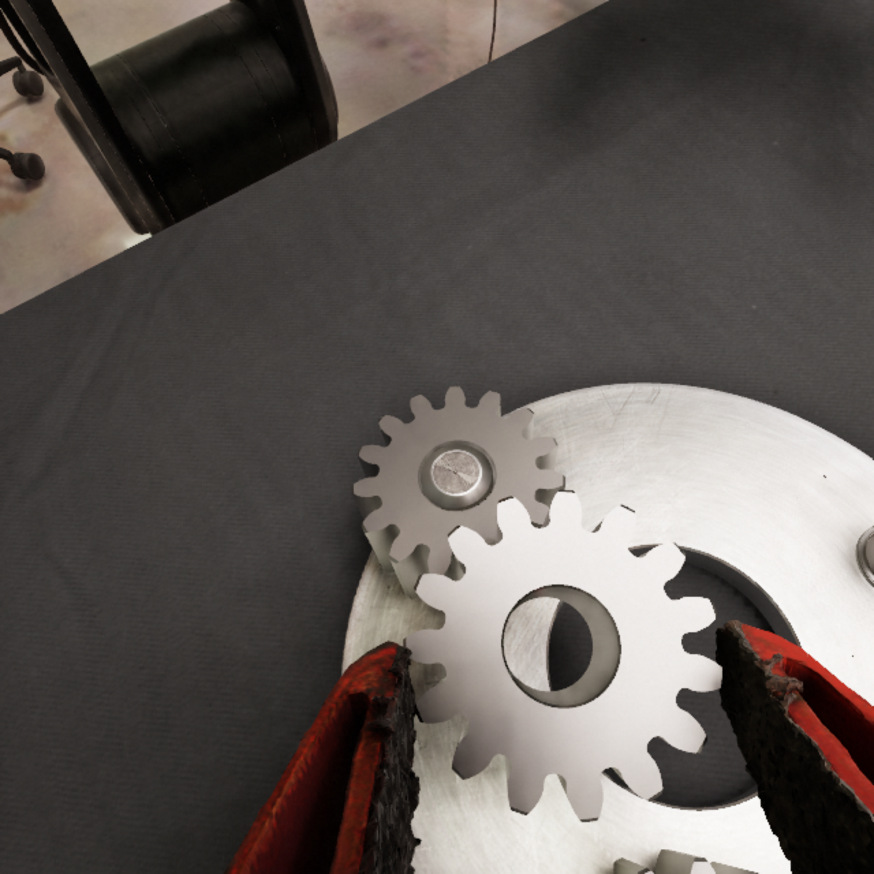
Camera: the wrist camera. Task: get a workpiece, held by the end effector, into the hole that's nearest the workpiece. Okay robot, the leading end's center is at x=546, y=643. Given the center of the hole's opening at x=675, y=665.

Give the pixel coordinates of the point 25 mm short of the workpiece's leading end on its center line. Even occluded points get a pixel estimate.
x=560, y=644
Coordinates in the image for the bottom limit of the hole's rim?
x=698, y=809
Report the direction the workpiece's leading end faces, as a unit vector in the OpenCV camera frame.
[0.08, 0.29, 0.95]
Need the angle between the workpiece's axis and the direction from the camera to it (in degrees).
4.2 deg
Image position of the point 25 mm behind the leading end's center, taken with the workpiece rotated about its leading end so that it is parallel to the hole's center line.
x=556, y=604
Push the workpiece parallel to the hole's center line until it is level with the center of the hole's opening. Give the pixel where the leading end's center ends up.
x=539, y=672
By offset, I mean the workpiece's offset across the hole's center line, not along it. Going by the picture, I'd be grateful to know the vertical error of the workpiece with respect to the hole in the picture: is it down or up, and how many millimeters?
Down, 1 mm
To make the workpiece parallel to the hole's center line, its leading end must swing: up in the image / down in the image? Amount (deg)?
Down, 12.3 deg
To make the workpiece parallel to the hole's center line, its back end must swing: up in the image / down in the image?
Up
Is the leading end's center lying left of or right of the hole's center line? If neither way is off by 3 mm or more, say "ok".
Left
